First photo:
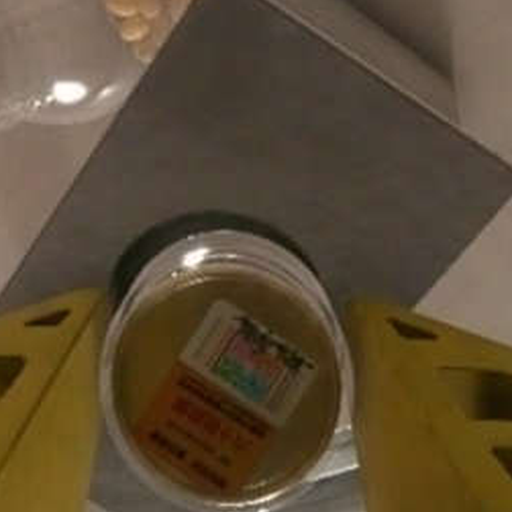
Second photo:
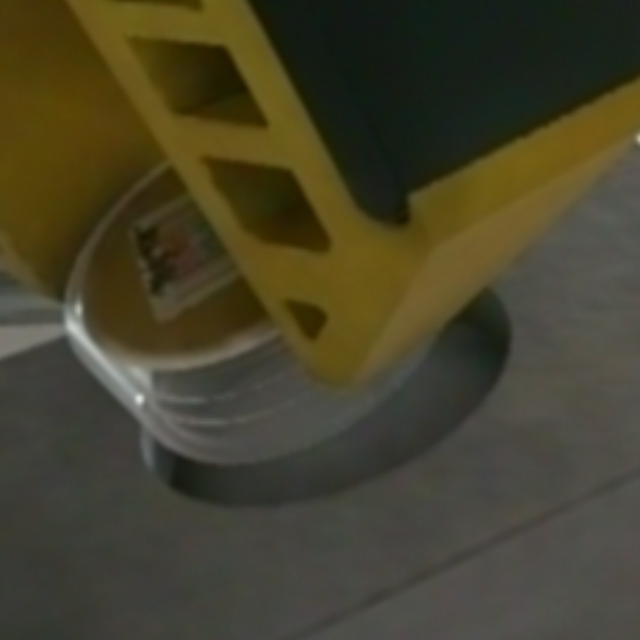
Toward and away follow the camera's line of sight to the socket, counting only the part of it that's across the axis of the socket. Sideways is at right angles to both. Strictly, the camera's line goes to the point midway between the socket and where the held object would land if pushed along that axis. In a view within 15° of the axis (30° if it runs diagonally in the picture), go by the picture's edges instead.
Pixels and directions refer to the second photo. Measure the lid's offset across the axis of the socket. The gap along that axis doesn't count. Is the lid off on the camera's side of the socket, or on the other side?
the other side
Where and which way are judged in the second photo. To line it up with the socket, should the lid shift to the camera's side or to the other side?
the camera's side
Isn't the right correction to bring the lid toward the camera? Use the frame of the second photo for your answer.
Yes
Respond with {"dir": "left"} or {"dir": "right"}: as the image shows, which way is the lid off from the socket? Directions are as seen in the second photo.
{"dir": "left"}
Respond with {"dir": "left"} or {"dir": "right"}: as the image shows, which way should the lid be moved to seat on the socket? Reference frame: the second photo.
{"dir": "right"}
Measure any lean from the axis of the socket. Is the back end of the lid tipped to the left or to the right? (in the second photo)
left
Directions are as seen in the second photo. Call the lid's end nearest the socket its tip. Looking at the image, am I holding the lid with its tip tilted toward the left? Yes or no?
No
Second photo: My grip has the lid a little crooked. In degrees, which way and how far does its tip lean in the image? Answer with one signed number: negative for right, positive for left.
-12°
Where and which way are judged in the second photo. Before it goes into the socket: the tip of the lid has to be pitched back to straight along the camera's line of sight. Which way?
Toward the lens
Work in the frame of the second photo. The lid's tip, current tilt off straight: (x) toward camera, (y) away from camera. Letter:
y
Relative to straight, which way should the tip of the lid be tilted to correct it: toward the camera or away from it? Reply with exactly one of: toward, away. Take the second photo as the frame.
toward
